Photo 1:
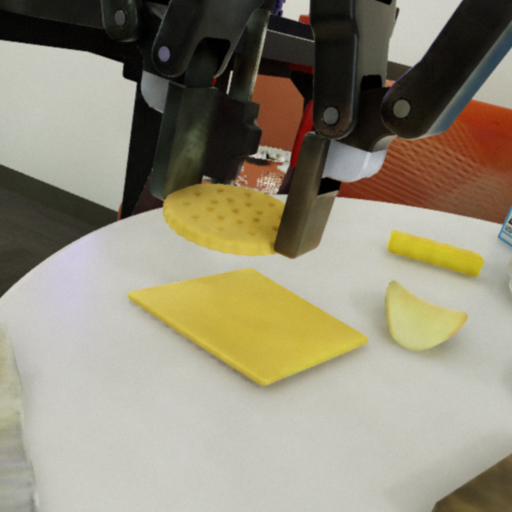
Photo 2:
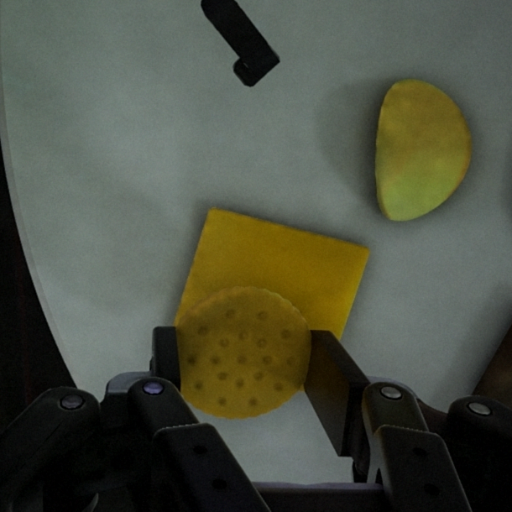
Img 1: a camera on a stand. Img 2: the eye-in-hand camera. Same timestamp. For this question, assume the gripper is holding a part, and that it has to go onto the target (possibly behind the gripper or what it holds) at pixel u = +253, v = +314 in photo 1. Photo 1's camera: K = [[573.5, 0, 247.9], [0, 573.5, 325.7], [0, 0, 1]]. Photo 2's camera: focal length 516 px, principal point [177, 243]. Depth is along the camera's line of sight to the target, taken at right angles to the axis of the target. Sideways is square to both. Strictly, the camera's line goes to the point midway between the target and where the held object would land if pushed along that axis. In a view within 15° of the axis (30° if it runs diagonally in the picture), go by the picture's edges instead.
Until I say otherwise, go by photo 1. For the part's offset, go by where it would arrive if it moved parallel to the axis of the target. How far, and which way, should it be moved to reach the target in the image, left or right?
14.7 mm right
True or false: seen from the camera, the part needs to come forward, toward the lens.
True
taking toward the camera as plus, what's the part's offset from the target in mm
-1.6 mm
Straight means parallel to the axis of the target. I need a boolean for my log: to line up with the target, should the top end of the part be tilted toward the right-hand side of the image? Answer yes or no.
yes
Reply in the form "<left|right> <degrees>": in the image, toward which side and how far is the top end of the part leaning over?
left 2
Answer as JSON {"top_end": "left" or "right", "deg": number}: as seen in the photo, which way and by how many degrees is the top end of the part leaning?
{"top_end": "left", "deg": 2}
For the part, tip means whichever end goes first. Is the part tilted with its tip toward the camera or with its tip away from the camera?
It's tilted 7° with its tip away from the camera.
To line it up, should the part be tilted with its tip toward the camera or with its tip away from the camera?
Tilt it 7° with its tip toward the camera.
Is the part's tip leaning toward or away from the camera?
It's leaning away from the camera.
